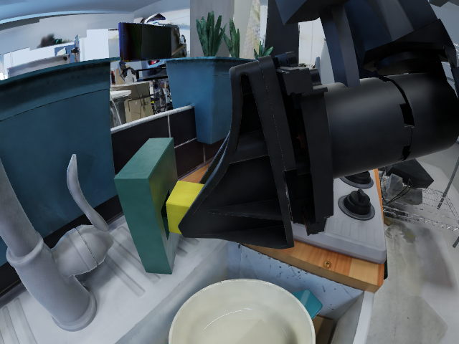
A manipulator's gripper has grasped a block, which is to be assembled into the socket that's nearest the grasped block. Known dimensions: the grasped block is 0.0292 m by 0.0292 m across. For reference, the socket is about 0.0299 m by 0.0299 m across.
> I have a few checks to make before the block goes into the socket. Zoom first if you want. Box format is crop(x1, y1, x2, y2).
crop(70, 100, 210, 240)
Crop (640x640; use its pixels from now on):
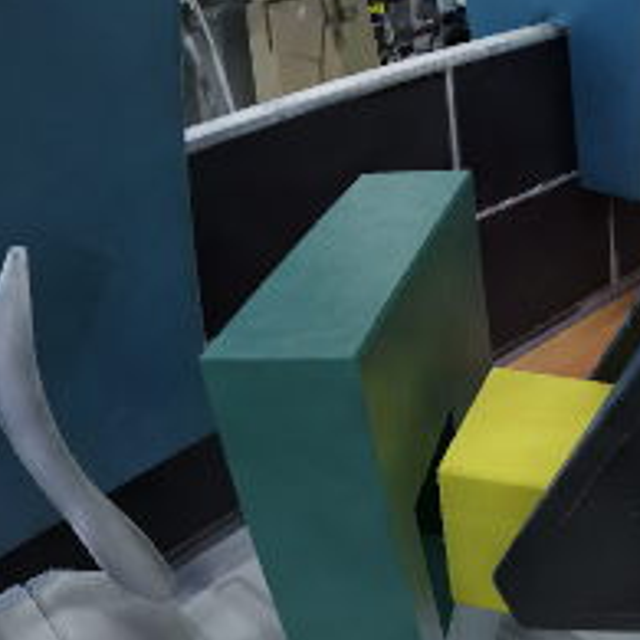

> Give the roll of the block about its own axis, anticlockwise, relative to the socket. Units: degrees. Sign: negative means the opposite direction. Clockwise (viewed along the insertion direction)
3

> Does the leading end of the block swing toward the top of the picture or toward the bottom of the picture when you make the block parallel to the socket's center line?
down

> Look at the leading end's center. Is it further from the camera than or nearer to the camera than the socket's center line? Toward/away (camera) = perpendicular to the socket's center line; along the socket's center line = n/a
nearer
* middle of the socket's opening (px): (447, 523)
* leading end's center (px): (471, 483)
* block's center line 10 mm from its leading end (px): (527, 492)
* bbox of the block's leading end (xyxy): [435, 365, 499, 603]
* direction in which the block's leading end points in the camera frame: [-0.99, -0.13, 0.03]
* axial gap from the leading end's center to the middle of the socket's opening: 6 mm
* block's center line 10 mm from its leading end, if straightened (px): (529, 484)
